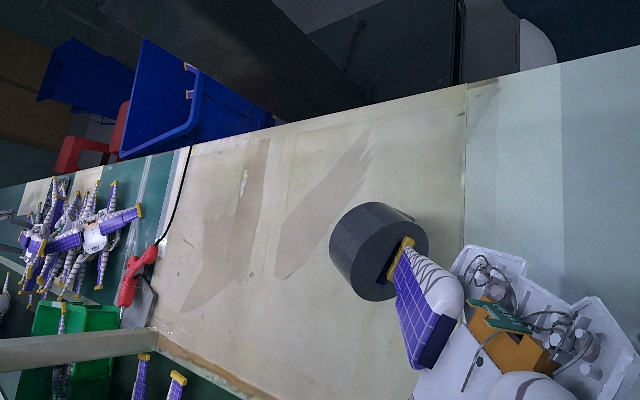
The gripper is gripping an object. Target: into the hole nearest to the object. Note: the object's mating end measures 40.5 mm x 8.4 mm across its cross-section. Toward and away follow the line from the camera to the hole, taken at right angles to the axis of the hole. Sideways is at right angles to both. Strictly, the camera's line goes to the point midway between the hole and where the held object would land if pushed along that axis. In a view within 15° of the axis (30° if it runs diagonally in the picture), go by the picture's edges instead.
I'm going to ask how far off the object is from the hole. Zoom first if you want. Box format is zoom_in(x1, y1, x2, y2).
zoom_in(290, 130, 560, 400)
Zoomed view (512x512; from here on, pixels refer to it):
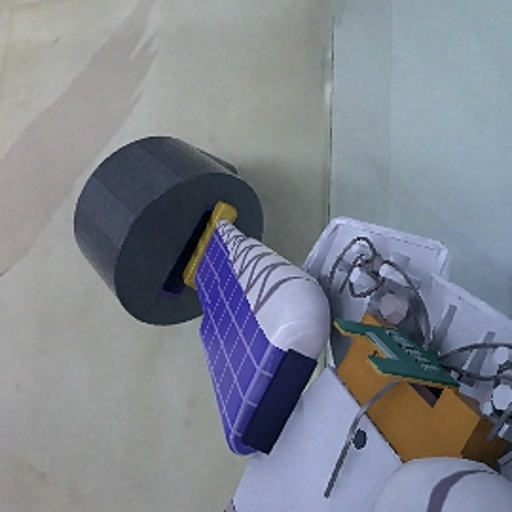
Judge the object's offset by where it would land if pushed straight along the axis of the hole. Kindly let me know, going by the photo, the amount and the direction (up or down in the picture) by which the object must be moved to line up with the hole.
Down, 8.4 mm
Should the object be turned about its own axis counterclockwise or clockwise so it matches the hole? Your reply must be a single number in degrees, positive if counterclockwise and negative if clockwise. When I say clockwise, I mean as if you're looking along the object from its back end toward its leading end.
-2
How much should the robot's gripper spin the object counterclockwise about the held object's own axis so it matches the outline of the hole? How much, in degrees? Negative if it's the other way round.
-2
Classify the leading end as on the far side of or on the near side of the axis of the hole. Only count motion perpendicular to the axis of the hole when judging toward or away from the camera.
Near side
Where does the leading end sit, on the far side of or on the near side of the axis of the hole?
Near side
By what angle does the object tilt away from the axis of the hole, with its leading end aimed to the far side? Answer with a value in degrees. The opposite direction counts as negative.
30
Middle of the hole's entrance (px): (192, 253)
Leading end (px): (207, 242)
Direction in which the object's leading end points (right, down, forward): [0.07, -0.11, 0.99]
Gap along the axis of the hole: 10.4 mm
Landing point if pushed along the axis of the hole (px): (194, 230)
